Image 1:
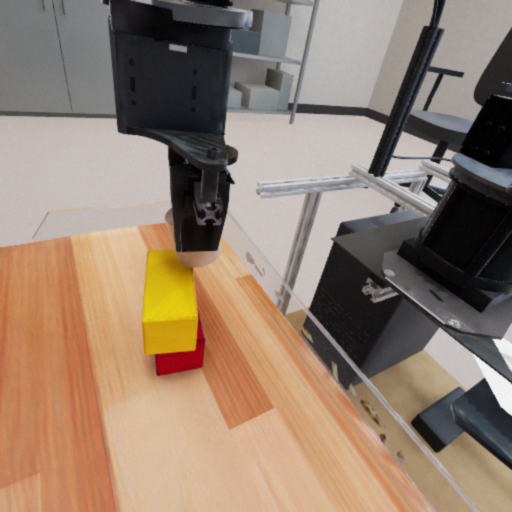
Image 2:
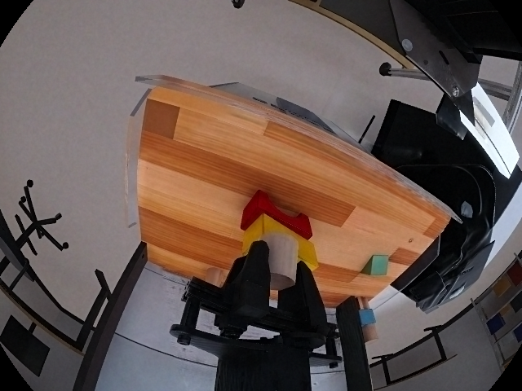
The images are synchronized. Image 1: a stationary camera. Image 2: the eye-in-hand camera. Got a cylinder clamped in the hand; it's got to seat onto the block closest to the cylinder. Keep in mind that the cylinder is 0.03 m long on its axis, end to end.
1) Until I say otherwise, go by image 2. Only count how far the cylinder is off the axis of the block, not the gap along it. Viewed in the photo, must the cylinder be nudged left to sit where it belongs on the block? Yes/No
No
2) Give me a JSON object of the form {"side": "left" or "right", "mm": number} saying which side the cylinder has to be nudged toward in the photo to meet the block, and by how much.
{"side": "right", "mm": 2.2}
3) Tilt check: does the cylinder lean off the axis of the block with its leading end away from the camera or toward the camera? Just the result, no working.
toward
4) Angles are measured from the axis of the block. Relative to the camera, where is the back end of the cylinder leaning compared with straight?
Away from the camera
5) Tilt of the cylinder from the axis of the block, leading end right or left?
right
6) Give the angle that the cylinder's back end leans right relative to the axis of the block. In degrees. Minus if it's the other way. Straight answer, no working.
-9
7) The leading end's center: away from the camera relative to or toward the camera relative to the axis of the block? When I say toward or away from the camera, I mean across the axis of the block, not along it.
toward
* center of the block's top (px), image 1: (170, 279)
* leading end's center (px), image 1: (199, 252)
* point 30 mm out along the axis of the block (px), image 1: (169, 236)
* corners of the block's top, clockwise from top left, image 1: (146, 249), (191, 248), (198, 316), (141, 320)
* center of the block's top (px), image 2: (281, 262)
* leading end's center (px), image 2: (278, 243)
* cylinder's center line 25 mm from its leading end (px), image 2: (273, 275)
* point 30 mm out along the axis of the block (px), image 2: (283, 294)
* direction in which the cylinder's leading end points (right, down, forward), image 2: [0.17, -0.68, 0.72]
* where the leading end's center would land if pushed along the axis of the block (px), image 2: (277, 239)
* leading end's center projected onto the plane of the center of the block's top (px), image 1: (199, 258)
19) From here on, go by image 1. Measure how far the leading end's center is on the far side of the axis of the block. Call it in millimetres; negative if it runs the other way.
21.3
